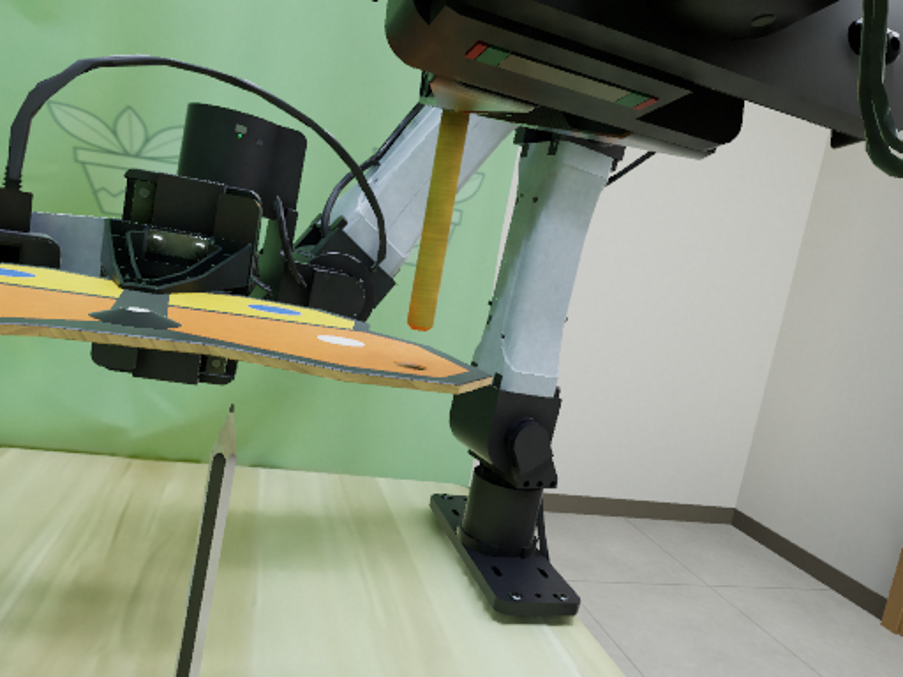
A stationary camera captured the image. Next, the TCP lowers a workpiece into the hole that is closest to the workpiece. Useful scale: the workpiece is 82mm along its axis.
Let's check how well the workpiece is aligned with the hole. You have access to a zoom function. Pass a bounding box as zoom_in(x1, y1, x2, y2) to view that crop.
zoom_in(310, 200, 520, 410)
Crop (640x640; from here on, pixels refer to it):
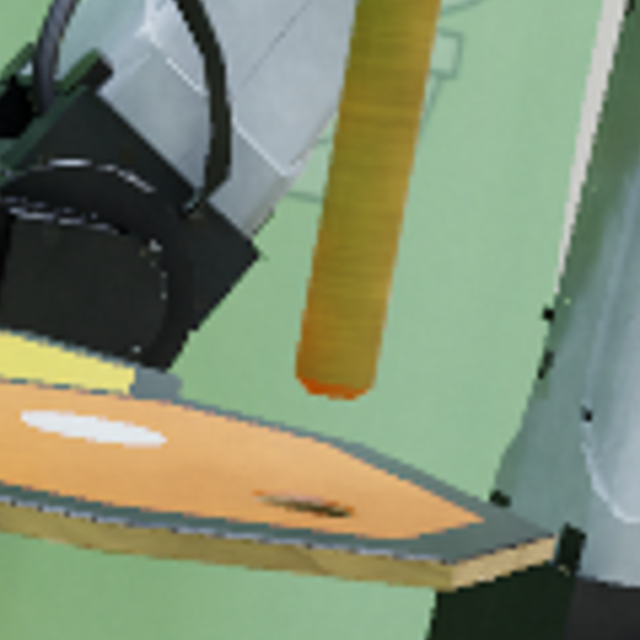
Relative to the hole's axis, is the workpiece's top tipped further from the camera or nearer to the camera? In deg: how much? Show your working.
If it were straight, the workpiece would be seen about 83° from end-on
It's seen about 83° from end-on
Its top leans 83 - 83 = 0°
=> 0 degrees
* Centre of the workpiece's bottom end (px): [331, 394]
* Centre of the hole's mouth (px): [303, 504]
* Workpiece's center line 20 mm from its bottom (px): [366, 191]
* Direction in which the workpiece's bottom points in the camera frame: [-0.17, 0.98, 0.12]
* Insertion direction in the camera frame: [-0.19, 0.98, 0.12]
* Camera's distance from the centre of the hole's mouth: 20.0 cm
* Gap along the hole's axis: 11.4 mm
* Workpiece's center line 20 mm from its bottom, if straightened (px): [369, 192]
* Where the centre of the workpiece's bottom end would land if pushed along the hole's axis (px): [310, 508]
